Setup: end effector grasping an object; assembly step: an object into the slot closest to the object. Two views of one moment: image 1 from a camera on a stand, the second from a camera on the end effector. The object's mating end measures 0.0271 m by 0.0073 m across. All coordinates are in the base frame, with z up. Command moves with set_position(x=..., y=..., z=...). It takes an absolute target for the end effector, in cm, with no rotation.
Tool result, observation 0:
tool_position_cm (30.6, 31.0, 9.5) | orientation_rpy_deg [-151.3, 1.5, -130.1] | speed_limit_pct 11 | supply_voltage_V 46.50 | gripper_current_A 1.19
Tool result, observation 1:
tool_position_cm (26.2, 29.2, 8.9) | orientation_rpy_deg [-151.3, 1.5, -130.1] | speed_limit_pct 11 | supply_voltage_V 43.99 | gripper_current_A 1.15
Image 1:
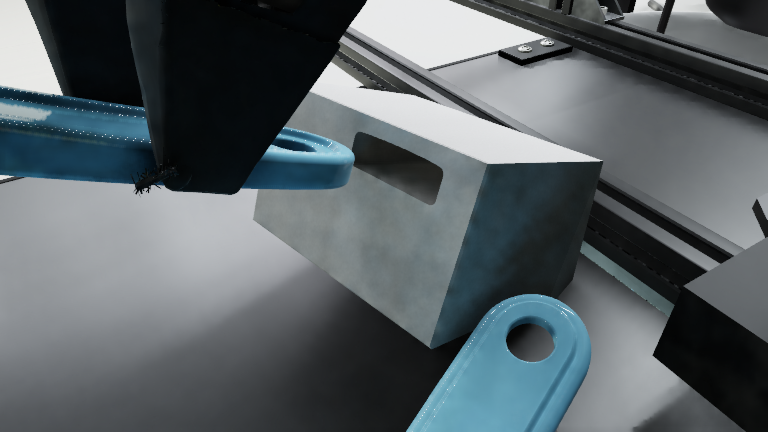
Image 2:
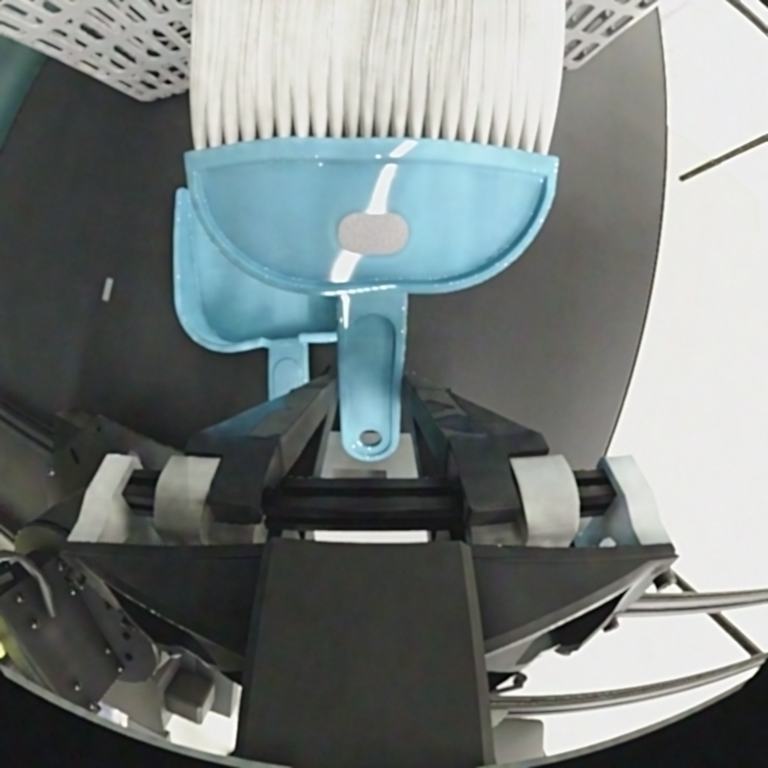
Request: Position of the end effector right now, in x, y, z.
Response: (26.2, 29.2, 8.9)

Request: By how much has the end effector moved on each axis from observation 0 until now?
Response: (-4.4, -1.8, -0.6)

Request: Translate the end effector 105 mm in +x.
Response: set_position(x=36.7, y=29.2, z=8.9)
